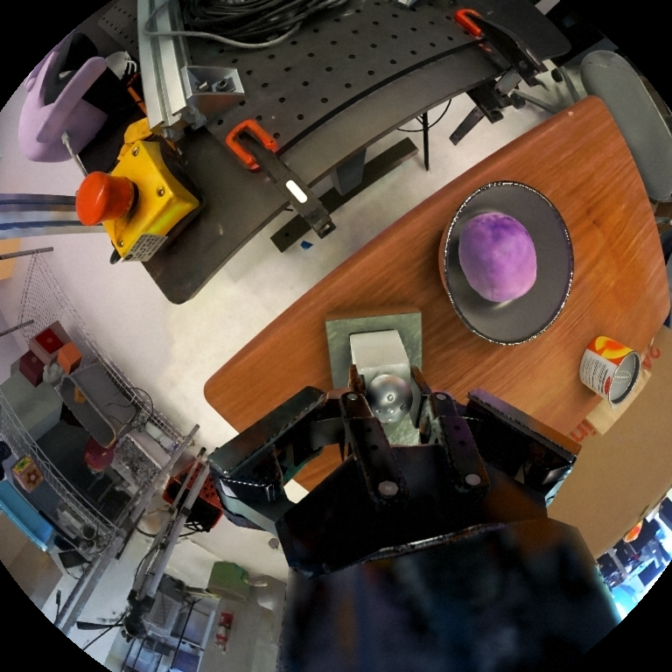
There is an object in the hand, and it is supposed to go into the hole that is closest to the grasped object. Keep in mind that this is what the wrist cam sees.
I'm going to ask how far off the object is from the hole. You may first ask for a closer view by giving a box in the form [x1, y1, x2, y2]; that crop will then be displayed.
[290, 300, 430, 440]
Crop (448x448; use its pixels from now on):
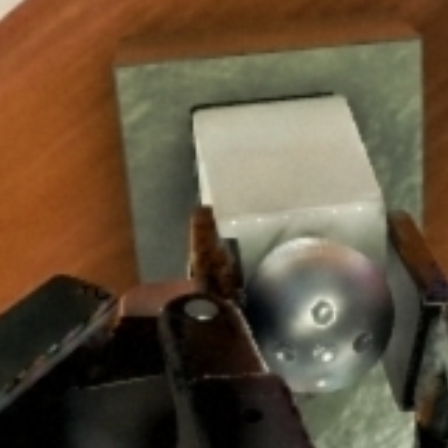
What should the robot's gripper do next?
It's lined up and straight, so guide it straight in.
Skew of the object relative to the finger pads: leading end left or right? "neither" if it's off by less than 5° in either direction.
neither
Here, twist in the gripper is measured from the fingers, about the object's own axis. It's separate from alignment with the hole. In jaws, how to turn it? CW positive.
+8°
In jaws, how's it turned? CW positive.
-8°
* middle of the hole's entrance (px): [272, 171]
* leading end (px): [274, 173]
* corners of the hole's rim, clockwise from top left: [188, 105], [345, 90], [349, 233], [201, 248]
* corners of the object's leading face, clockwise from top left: [191, 109], [345, 93], [351, 234], [206, 249]
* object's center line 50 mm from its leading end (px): [302, 269]
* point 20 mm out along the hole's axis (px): [281, 206]
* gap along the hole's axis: 0.7 mm
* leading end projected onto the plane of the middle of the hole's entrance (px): [274, 172]
